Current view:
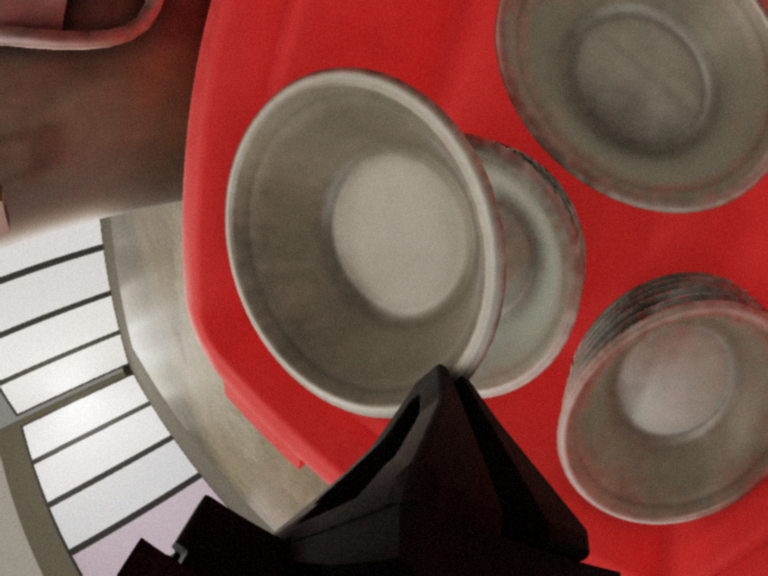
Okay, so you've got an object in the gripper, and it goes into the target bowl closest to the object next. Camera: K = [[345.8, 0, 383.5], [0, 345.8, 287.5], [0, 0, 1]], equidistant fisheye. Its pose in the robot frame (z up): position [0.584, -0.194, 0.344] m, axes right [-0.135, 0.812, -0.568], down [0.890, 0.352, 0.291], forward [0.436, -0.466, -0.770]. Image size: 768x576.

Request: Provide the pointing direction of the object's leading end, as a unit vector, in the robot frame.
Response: [0.01, 0.00, -1.00]
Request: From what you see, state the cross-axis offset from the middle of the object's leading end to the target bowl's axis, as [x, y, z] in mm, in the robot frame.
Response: [15.9, 25.8, 0.0]
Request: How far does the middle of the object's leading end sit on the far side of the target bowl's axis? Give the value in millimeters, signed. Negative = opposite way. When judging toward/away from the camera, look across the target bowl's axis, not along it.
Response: 10
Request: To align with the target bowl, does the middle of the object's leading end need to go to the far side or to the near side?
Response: Near side
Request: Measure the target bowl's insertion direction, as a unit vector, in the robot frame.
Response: [0.00, 0.00, -1.00]
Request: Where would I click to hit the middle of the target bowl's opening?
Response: (434, 277)
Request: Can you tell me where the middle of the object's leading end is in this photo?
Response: (393, 234)
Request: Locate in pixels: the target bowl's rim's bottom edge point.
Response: (481, 391)
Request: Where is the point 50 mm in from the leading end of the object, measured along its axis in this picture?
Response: (327, 254)
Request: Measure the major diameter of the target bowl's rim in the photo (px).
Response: 258 px
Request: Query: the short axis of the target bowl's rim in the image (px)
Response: 224 px
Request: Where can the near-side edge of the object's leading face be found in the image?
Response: (465, 199)
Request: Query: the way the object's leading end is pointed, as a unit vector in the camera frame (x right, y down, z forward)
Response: [0.57, -0.28, 0.78]
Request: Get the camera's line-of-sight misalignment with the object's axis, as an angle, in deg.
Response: 34 degrees
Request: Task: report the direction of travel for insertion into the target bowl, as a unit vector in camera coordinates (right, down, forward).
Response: [0.57, -0.29, 0.77]
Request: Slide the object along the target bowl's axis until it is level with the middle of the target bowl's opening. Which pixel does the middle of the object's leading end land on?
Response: (397, 233)
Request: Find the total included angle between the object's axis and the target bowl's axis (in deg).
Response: 1 degree
